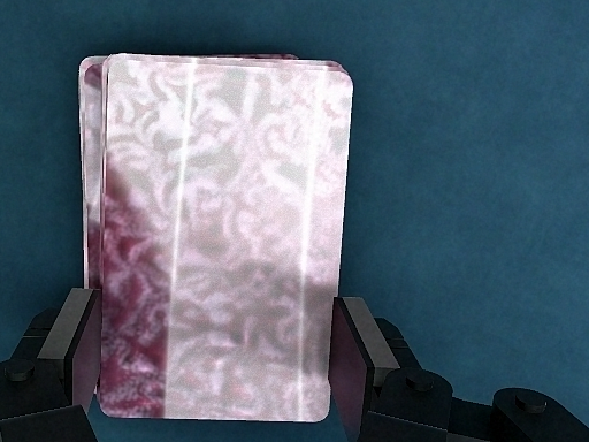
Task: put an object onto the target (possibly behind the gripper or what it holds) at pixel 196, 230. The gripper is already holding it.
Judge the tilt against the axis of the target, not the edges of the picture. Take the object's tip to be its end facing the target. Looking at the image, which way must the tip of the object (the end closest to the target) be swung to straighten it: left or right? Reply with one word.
left

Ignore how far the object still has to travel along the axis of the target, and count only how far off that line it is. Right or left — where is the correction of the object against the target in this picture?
Left
